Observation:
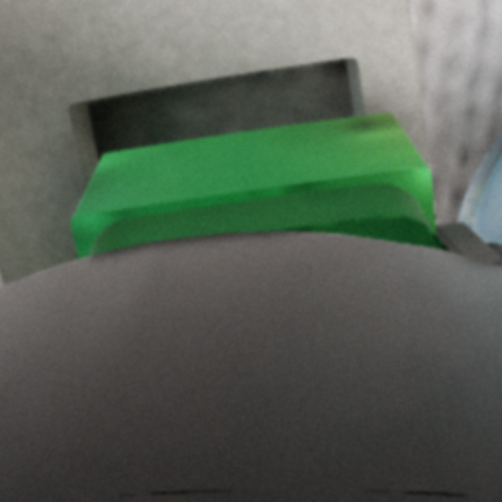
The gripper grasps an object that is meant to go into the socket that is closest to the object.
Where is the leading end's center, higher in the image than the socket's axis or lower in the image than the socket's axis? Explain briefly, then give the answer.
Leading end at (266, 267), socket at (235, 220)
Gap along the axis ≈ 4.3 mm
Pushed straight in, it lands at (266, 262)
Its miss has a component of 41.4 px toward the bottom of the picture
Scale that way ≈ 4.35 px/mm
Offset = 41.4 / 4.35 = 9.5 mm
Answer: lower
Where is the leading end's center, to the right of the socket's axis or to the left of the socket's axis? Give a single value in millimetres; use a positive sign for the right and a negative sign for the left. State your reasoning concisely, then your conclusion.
Leading end at (266, 267), socket at (235, 220)
Gap along the axis ≈ 4.3 mm
Pushed straight in, it lands at (266, 262)
Its miss has a component of 32.0 px to the right
Scale that way ≈ 4.5 px/mm
Offset = 32.0 / 4.5 = 7.1 mm
Answer: +7.1
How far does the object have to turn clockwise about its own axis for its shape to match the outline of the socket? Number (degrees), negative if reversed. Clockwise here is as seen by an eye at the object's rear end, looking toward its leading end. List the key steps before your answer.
Across its leading end, its midline runs from (128, 286) to (406, 248)
Matched to the socket, that would run from (128, 287) to (406, 247)
So it's rolled about 1° clockwise
Answer: -1
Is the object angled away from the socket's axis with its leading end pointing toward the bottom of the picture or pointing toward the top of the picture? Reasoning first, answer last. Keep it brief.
Leading end at (266, 267)
10 mm back along its center line: (268, 285)
If it were straight, that would be at (268, 280)
The difference has a component of 5.0 px toward the bottom of the picture
At about 4.56 px/mm, that's 5.0 / 4.56 = 1.1 mm
Its rear end leans asin(1.1 / 10) = 6° that way, so its leading end points toward the top of the picture
Answer: up
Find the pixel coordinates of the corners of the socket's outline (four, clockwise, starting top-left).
(67, 104), (357, 56), (391, 332), (123, 371)
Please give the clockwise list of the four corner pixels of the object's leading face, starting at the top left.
(100, 153), (393, 111), (415, 371), (154, 405)
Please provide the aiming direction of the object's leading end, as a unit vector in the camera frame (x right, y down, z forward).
[0.04, -0.44, 0.90]
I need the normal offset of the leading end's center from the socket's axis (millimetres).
11.9
